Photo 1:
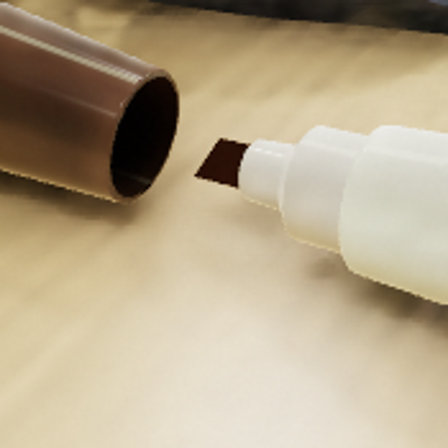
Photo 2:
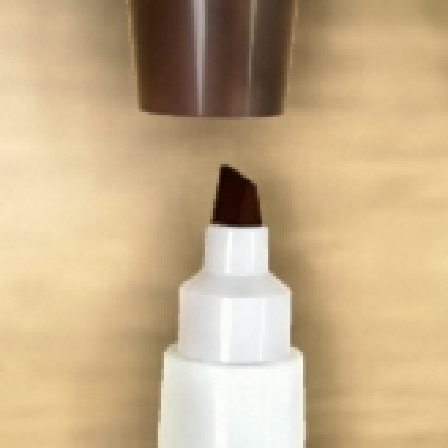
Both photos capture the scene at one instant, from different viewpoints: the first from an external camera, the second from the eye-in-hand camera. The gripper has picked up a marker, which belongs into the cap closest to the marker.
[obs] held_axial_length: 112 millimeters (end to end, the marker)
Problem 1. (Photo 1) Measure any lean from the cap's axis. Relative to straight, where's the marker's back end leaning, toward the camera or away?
It's leaning toward the camera.

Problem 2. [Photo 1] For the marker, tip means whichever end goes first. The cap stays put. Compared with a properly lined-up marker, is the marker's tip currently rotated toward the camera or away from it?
The tip is rotated 4° away from the camera.

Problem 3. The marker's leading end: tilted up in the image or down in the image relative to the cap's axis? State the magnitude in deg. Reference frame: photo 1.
down, 4 degrees

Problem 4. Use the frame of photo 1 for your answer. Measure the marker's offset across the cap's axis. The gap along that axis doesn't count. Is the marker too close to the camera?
No.

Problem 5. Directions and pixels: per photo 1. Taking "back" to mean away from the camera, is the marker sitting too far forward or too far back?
too far back

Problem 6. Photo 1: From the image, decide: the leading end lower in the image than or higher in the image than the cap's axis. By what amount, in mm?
lower, 0.5 mm

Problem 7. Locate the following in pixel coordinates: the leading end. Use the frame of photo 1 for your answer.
[200, 160]

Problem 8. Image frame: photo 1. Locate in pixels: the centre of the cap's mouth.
[145, 137]

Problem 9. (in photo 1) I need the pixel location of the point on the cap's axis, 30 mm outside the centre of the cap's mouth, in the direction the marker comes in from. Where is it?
[395, 223]

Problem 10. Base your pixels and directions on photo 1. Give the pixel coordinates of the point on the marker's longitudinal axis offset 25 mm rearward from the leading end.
[409, 213]

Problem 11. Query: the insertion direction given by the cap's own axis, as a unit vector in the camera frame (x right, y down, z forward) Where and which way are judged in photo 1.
[-0.85, -0.24, 0.46]

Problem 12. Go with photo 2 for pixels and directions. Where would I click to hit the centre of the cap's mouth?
[212, 112]

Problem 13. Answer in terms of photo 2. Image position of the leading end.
[235, 165]

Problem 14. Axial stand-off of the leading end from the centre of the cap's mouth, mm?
5.7 mm

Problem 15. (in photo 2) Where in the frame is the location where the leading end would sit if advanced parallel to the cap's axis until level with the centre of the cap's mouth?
[236, 110]

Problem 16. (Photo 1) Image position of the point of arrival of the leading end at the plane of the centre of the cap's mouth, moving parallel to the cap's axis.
[156, 145]

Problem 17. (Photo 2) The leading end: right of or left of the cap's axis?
right
